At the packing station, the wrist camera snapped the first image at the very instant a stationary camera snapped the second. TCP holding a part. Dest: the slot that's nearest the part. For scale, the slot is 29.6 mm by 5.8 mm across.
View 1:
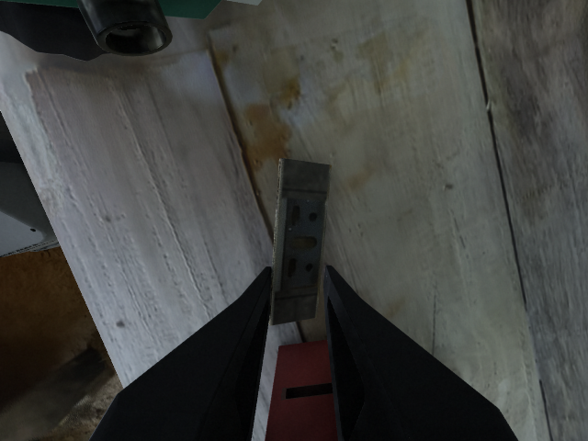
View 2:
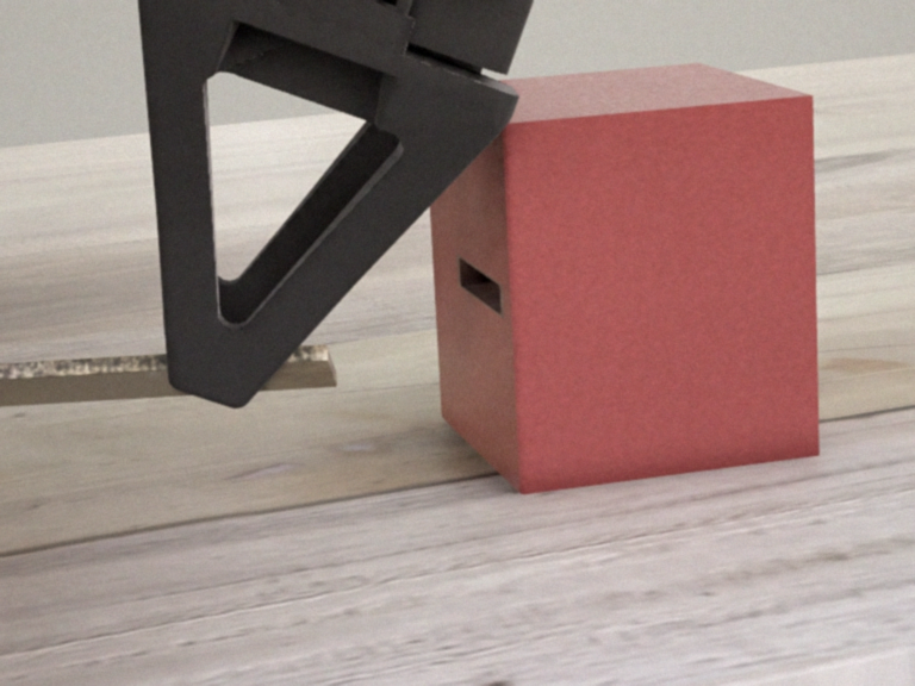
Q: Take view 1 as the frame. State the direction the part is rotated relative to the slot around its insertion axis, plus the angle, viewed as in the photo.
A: counterclockwise, 25°

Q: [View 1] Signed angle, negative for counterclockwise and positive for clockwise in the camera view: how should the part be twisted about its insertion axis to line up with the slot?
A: 25°

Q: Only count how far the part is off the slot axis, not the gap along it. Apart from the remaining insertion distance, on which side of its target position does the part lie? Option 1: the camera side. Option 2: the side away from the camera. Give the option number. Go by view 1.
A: 2

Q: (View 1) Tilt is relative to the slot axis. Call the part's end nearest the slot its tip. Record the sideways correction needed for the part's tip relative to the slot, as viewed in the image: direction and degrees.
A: Right, 14°

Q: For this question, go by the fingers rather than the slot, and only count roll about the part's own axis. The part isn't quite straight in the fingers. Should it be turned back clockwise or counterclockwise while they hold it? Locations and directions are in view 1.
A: It should be turned back clockwise, 24 degrees.

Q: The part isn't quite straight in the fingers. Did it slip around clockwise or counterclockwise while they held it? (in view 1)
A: It slipped around counterclockwise, 24 degrees.

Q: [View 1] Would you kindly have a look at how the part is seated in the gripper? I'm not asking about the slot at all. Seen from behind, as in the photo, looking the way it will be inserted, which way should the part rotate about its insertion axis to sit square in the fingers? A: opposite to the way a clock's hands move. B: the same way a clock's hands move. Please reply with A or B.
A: B

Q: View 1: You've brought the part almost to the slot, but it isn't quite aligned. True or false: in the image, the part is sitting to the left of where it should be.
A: True

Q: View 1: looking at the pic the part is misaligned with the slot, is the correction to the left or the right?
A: to the right

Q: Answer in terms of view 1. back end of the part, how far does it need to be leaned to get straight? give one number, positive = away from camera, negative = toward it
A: +2°

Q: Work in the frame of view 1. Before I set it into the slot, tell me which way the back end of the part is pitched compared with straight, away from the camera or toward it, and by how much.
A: Toward the camera by 2°

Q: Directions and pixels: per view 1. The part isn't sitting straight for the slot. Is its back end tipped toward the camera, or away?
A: Toward
